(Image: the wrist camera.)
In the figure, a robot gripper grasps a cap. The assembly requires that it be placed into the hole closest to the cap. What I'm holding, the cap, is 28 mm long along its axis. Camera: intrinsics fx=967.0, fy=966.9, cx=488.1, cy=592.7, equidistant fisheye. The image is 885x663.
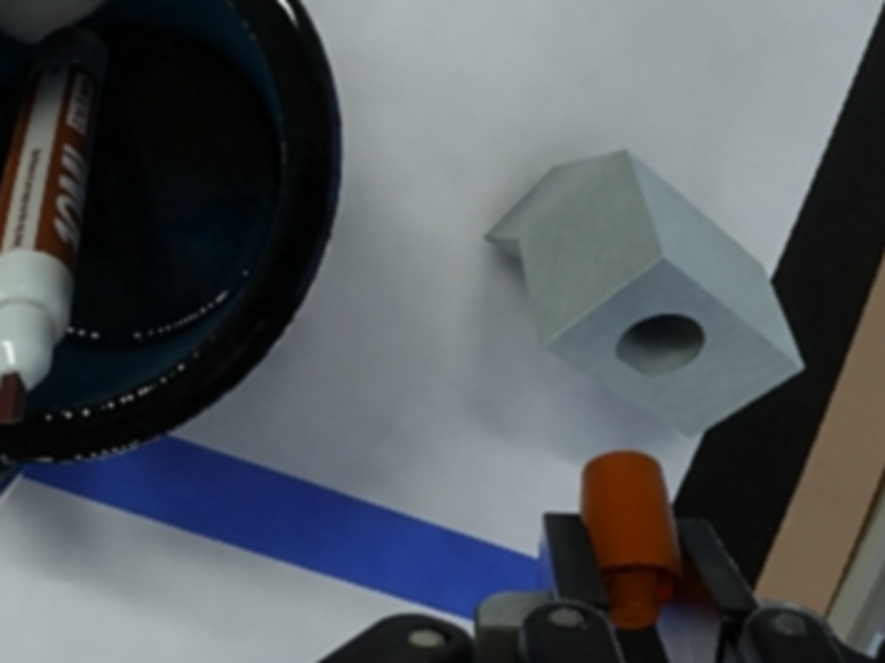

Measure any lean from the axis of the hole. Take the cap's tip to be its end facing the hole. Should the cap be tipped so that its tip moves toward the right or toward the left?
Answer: Its tip should move toward the left.

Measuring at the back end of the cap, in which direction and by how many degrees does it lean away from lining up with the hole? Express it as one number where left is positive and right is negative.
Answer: +6°

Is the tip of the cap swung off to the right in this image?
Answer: Yes.

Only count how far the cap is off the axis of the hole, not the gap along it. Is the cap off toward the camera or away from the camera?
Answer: toward the camera

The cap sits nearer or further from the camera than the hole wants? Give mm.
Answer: Nearer, 7.4 mm.

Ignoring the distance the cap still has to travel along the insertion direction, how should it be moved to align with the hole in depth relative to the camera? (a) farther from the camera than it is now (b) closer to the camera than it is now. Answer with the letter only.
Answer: a

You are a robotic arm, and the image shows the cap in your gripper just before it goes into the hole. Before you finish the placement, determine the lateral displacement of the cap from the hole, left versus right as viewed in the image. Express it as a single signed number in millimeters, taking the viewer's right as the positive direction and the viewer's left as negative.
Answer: -13.2 mm

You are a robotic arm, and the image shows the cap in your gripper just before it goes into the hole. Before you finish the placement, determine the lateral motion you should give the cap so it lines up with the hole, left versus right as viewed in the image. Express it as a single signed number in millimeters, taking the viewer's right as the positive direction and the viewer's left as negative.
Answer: +13.2 mm
